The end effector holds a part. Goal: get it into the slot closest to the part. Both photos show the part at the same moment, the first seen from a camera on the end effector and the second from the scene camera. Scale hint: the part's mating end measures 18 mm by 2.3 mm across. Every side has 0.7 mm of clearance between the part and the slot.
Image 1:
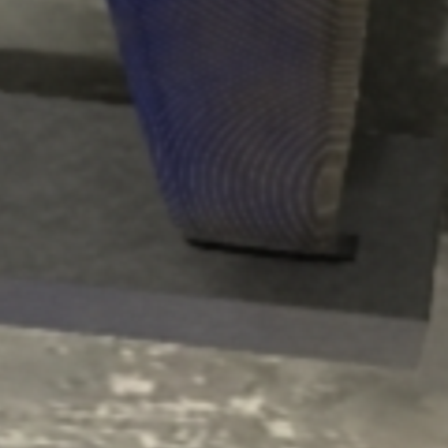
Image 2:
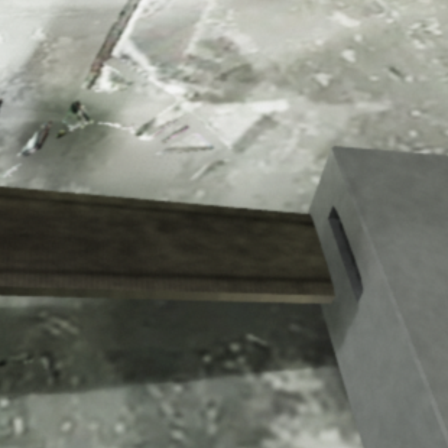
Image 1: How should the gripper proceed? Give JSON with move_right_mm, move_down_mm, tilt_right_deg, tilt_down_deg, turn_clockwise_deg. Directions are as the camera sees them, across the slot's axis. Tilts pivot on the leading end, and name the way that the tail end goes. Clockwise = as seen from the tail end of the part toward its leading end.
{"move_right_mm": 1.9, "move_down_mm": -0.1, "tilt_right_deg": 1, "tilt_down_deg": 0, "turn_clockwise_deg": -3}
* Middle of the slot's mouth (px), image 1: (270, 241)
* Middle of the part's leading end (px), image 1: (252, 232)
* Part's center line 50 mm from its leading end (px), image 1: (242, 114)
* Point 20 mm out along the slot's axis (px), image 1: (270, 198)
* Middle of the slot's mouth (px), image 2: (345, 250)
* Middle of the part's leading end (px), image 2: (321, 255)
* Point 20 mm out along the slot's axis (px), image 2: (221, 242)
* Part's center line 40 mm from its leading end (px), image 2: (64, 239)
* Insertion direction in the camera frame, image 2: [0.99, 0.07, 0.11]
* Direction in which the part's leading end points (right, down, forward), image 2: [0.99, 0.07, 0.12]
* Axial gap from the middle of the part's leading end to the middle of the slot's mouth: 5 mm
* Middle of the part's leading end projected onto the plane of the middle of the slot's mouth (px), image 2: (348, 257)
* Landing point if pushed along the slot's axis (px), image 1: (252, 241)
